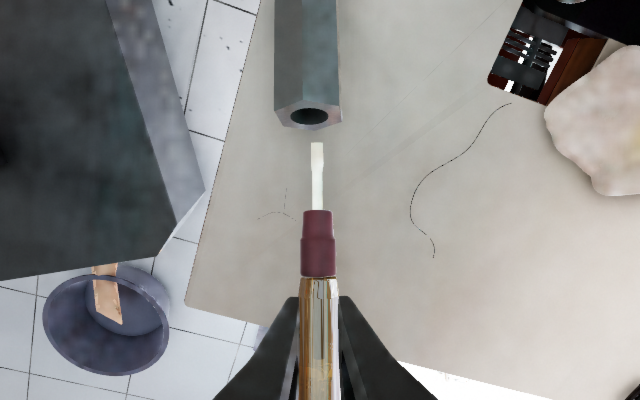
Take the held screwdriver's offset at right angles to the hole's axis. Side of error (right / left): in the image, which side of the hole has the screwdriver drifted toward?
Right

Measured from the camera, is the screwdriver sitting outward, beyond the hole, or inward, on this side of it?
Outward

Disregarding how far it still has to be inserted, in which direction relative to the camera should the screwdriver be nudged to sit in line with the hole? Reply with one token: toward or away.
toward

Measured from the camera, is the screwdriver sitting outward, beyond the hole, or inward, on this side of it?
Outward

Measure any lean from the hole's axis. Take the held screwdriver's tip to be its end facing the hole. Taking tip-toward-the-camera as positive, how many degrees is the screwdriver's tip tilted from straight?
5 degrees
